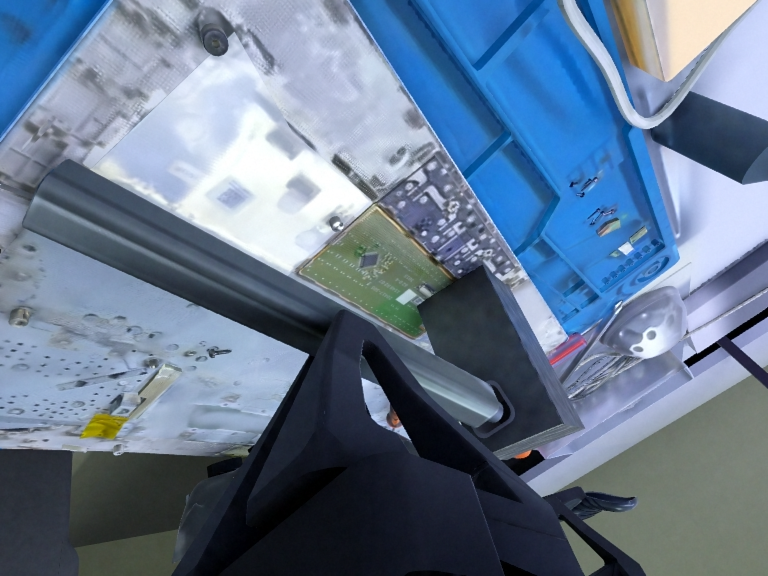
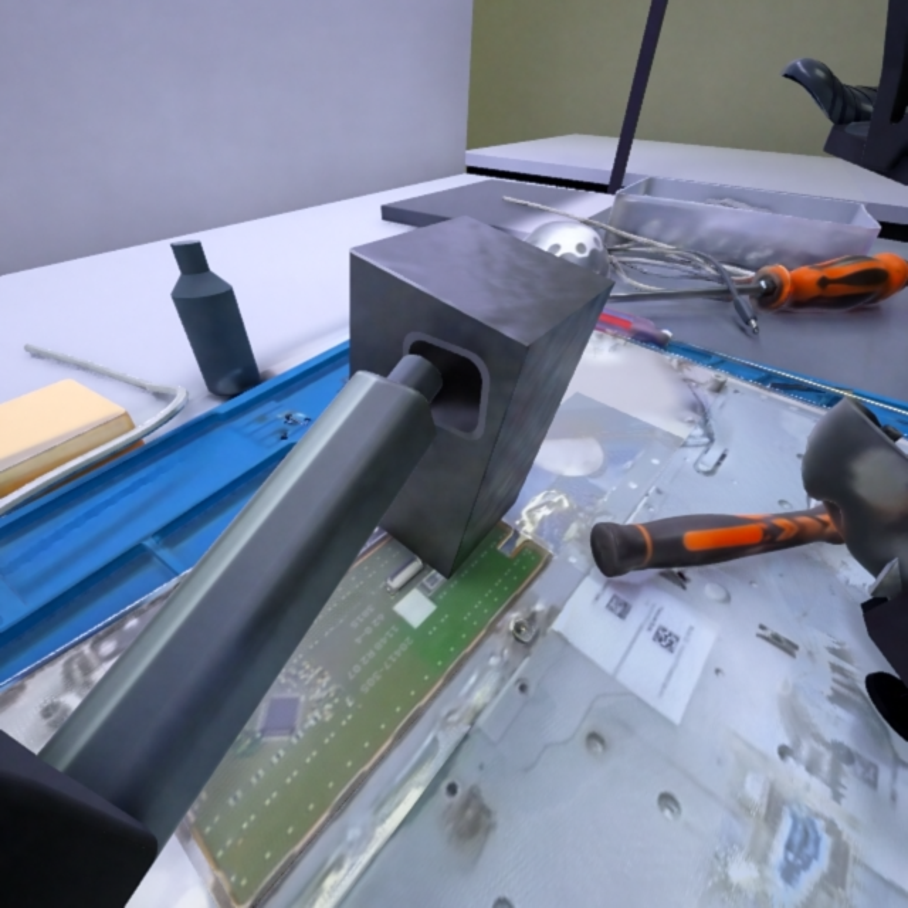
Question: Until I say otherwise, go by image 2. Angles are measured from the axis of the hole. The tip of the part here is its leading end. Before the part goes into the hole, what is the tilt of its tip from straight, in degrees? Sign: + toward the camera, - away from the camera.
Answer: +9.4°

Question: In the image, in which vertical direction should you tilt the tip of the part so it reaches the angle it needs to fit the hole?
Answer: Down

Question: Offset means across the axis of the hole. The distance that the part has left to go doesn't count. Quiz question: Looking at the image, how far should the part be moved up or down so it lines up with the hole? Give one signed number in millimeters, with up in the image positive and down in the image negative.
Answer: -5 mm

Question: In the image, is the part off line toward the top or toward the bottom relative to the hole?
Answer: Toward the top
